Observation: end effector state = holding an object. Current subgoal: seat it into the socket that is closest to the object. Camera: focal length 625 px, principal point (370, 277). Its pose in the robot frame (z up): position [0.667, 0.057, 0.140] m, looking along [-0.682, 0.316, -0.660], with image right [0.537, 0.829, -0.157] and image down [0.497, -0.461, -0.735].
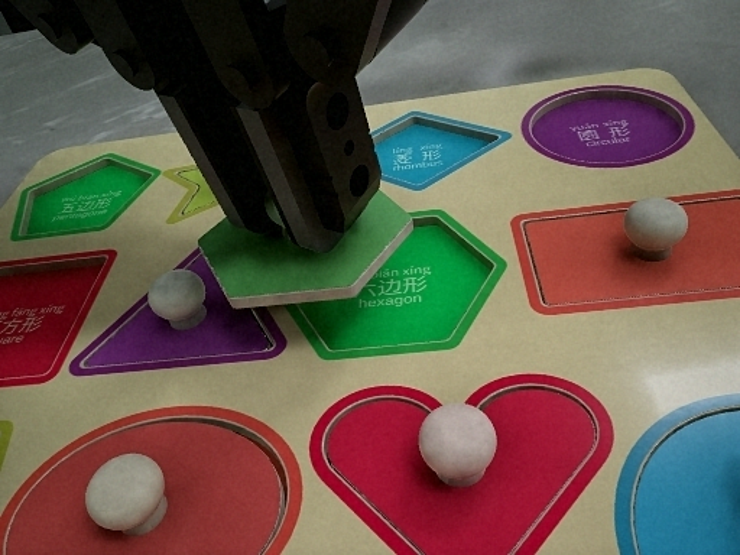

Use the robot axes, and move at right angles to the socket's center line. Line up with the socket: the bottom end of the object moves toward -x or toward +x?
+x
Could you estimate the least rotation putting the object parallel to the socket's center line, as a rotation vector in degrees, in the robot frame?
[2, 2, 0]
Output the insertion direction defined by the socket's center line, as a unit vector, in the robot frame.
[0.00, 0.00, -1.00]
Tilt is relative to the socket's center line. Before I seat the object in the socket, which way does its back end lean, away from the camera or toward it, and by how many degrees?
Away from the camera, by 3 degrees.
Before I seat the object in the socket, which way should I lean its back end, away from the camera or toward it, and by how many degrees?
Toward the camera, by 3 degrees.
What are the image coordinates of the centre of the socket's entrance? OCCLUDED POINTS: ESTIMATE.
(387, 276)
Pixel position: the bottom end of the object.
(305, 240)
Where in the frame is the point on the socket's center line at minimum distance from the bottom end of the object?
(378, 228)
